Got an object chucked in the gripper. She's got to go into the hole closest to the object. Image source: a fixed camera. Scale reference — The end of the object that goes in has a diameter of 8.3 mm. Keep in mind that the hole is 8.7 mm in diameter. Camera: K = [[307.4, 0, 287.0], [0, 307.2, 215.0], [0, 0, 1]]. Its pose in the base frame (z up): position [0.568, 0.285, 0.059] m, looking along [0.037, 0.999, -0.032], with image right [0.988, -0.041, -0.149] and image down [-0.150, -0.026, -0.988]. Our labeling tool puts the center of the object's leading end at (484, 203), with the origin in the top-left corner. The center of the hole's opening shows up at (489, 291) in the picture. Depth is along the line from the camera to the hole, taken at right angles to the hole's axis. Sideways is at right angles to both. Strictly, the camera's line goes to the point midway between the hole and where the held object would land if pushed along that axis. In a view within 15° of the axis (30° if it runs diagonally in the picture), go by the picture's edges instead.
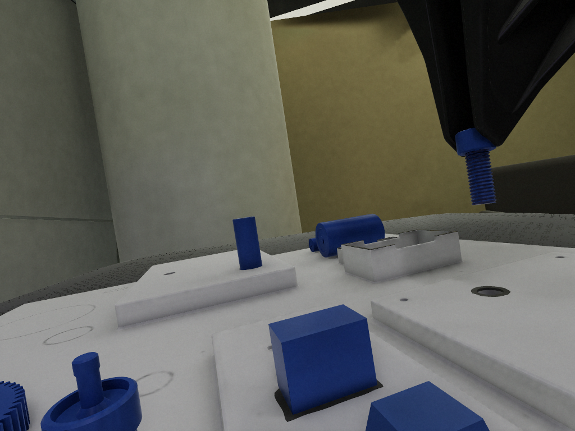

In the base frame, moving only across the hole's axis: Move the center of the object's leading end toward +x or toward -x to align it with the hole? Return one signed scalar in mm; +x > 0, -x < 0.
-0.8
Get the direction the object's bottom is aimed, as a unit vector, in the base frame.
[-0.06, -0.09, -0.99]
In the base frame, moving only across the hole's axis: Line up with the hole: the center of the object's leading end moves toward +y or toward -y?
+y
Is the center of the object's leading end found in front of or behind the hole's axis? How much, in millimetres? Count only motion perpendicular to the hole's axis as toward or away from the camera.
1.3 mm in front
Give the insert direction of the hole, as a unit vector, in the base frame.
[0.00, 0.00, -1.00]
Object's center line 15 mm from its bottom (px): (478, 164)
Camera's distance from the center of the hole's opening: 14.5 cm
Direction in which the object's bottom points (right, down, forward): [0.10, 0.99, -0.06]
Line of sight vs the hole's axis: 72 degrees
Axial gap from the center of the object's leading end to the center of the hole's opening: 34.0 mm
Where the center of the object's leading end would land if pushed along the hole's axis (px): (495, 292)
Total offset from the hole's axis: 2.2 mm
